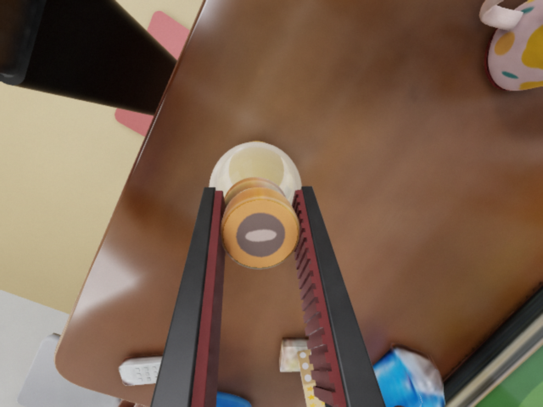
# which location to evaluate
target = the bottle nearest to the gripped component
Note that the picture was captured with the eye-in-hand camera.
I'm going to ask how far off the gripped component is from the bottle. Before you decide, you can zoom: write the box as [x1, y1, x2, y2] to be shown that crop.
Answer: [200, 140, 330, 270]
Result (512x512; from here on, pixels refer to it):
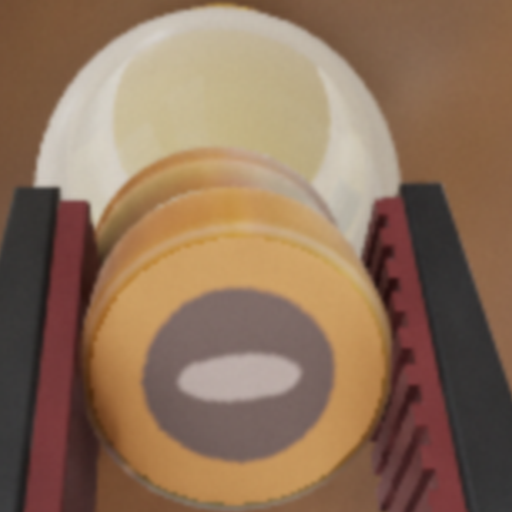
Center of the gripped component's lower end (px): (234, 324)
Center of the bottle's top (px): (218, 288)
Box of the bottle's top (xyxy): [88, 162, 344, 403]
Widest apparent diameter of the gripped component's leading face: 284 px
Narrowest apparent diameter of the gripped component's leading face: 261 px
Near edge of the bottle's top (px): (217, 160)
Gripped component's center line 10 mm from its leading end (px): (238, 361)
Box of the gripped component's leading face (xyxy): [90, 187, 373, 449]
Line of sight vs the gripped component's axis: 23°
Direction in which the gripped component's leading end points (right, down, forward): [-0.09, -0.30, 0.95]
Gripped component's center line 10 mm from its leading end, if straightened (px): (235, 360)
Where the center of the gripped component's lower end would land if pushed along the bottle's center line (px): (233, 287)
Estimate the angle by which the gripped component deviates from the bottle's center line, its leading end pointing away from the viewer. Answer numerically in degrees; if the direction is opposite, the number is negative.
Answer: -1
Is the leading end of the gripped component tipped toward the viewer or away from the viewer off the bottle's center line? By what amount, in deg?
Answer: Toward, 1°
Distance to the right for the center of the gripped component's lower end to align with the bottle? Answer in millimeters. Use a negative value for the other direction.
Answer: -1.9
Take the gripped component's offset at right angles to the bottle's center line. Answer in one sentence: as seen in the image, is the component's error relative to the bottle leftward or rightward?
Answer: Its error is rightward.
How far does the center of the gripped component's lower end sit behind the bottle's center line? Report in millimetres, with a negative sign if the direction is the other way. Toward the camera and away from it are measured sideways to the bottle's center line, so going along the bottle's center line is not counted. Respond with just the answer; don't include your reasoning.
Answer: -0.1
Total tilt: 2°
